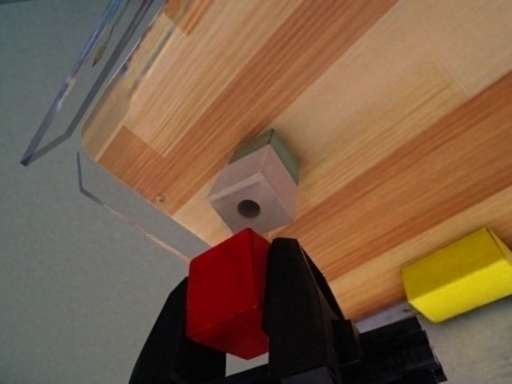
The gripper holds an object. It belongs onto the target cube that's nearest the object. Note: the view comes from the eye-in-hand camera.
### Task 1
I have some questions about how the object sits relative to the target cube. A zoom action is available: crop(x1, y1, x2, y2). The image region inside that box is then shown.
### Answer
crop(120, 100, 380, 360)
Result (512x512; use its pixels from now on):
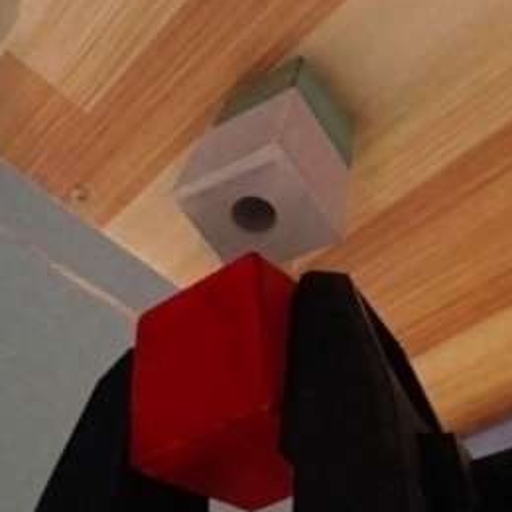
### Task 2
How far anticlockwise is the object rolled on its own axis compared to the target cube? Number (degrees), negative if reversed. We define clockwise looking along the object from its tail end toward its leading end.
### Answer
+5
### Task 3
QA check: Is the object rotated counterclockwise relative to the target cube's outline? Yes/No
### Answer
Yes
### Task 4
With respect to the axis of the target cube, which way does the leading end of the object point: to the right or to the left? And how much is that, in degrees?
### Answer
16 degrees left
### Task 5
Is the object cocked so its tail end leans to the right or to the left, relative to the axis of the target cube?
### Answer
Right
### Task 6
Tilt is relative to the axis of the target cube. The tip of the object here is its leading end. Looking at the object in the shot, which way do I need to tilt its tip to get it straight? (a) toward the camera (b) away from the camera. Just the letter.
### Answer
b
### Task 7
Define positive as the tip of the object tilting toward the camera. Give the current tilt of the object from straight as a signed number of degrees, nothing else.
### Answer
7
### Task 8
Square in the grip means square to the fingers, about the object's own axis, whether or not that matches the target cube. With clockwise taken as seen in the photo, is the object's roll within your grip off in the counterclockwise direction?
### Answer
Yes
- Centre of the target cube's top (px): (255, 218)
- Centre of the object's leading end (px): (246, 315)
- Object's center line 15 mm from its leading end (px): (251, 387)
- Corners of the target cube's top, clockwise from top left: (165, 195), (277, 142), (346, 241), (237, 283)
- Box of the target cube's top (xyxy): [165, 142, 346, 283]
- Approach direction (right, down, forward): [0.16, -0.56, 0.82]
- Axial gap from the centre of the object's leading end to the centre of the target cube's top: 29.2 mm
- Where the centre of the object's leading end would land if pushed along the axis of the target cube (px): (270, 223)
